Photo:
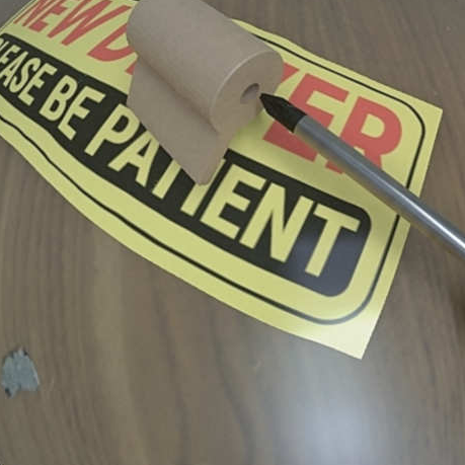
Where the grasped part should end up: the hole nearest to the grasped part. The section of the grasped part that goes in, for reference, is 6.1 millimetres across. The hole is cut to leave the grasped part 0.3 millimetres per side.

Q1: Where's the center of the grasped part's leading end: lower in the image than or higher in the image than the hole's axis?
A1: Higher

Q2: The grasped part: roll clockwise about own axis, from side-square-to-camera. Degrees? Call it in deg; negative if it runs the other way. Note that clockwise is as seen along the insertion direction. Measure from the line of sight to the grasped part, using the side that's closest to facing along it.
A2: -19

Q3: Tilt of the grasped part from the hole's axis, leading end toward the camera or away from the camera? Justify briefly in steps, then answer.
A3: Leading end at (261, 95)
50 mm back along its center line: (421, 216)
If it were straight, that would be at (415, 221)
The difference has a component of 1.8 px toward the camera
At about 0.77 px/mm, that's 1.8 / 0.77 = 2.3 mm
Its tail end leans asin(2.3 / 50) = 3° that way, so its leading end points away from the camera
Answer: Away

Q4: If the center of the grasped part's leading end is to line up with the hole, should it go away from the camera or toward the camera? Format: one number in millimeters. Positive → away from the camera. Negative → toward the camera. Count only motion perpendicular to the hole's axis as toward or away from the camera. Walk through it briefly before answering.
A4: Leading end at (261, 95), hole at (249, 94)
Gap along the axis ≈ 2.5 mm
Pushed straight in, it lands at (254, 90)
Its miss has a component of 1.5 px away from the camera
Scale that way ≈ 1.77 px/mm
Offset = 1.5 / 1.77 = 0.8 mm
Answer: -0.8
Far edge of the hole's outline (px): (254, 97)
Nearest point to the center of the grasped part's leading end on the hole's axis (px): (256, 99)
